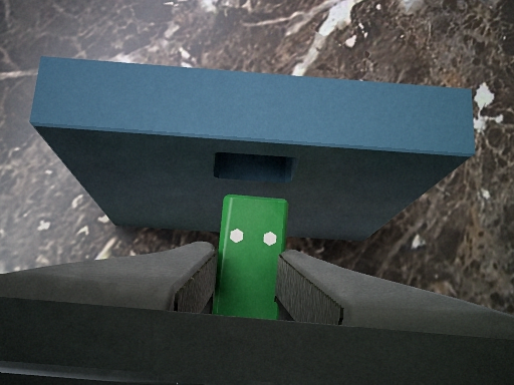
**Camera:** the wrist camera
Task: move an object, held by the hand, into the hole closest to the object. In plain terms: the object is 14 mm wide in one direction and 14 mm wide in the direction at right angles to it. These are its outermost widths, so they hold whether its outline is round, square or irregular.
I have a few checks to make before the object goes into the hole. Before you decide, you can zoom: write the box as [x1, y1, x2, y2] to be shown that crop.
[110, 80, 380, 350]
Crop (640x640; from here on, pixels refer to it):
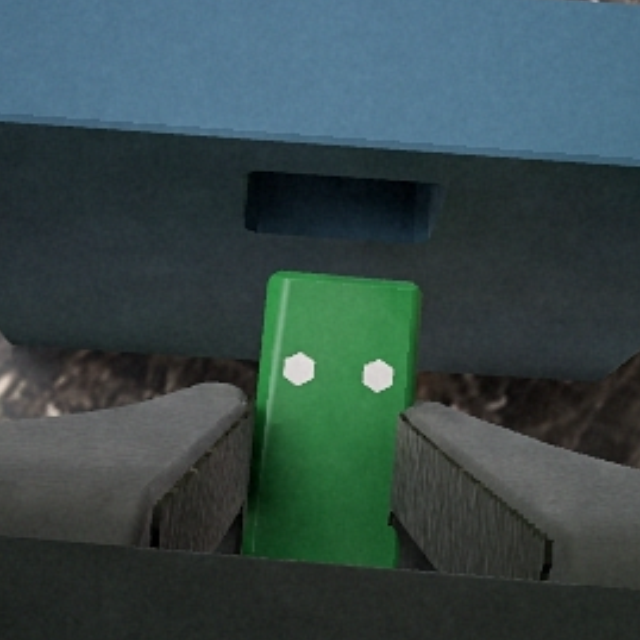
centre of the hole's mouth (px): x=341, y=209
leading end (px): x=343, y=291
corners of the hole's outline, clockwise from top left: x=242, y=169, x=451, y=184, x=426, y=244, x=244, y=232
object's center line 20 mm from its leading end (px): x=325, y=504
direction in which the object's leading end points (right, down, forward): [0.08, -0.97, 0.25]
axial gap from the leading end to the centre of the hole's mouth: 9.2 mm
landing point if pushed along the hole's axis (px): x=348, y=200

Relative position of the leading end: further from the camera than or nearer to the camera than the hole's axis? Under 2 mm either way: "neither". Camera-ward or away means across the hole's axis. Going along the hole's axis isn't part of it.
nearer

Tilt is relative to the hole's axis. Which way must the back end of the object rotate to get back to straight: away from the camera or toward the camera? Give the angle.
Toward the camera, 1.7°
